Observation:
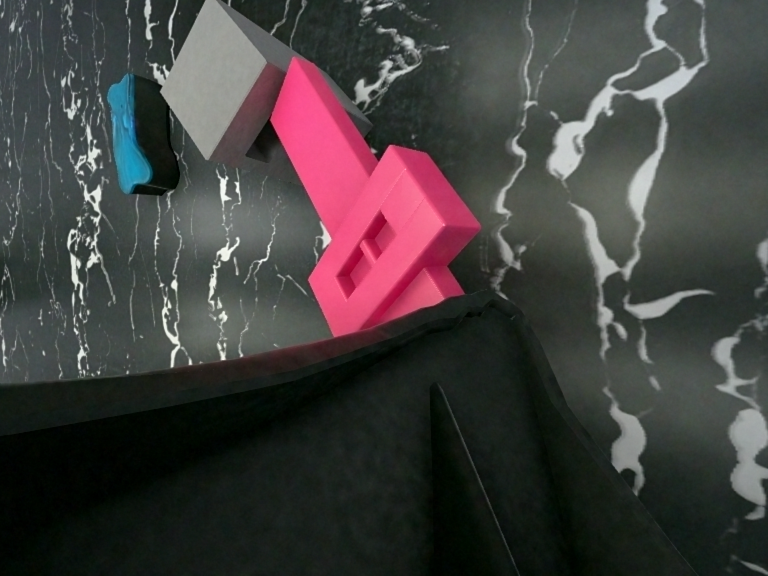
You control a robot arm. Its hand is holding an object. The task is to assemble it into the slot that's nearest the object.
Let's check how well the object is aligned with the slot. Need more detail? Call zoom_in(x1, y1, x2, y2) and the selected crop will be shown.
zoom_in(150, 0, 540, 390)
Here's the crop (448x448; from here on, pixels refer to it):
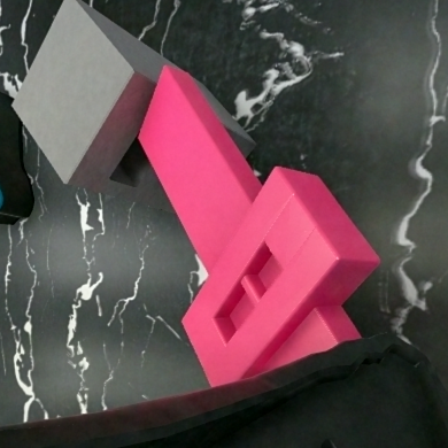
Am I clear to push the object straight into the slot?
No. Swing the object's tail end 7 degrees right and 9 degrees away from the camera, pivoting on its leading end. Roll it 16 degrees clockwise, as seen from its tail end. Shift the object 14 mm left and 14 mm away from the camera. Then push it straight in.
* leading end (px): (162, 106)
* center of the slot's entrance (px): (144, 150)
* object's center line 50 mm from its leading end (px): (225, 214)
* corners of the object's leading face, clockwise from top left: (163, 63), (189, 72), (160, 143), (136, 137)
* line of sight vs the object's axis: 36 degrees
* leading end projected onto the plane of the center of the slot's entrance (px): (155, 98)
